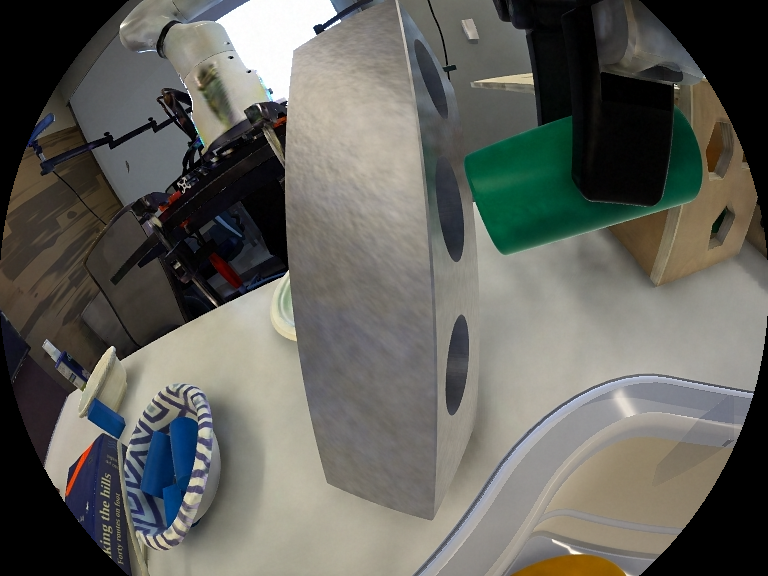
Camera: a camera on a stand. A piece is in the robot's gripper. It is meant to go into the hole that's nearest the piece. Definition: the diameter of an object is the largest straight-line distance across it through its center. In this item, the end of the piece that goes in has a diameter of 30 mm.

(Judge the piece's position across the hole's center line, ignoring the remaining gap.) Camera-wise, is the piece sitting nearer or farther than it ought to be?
nearer
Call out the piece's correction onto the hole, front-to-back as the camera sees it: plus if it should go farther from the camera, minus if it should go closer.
+2 mm
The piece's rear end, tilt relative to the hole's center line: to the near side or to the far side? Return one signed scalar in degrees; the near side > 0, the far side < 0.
+4
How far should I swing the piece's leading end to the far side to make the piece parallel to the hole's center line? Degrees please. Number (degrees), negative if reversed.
-4
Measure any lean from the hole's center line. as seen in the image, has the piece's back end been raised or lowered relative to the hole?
it's been raised.
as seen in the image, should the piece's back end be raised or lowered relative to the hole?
it should be lowered.
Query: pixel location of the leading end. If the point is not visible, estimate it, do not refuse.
(486, 205)
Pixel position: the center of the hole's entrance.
(452, 208)
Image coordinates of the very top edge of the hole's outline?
(443, 155)
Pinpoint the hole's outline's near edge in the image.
(437, 210)
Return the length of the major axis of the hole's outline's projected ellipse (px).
108 px
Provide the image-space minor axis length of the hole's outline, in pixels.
24 px
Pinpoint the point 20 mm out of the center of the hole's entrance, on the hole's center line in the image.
(520, 202)
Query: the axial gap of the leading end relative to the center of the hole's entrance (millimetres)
10 mm
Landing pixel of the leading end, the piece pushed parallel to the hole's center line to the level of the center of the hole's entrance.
(450, 209)
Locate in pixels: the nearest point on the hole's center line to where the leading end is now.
(486, 204)
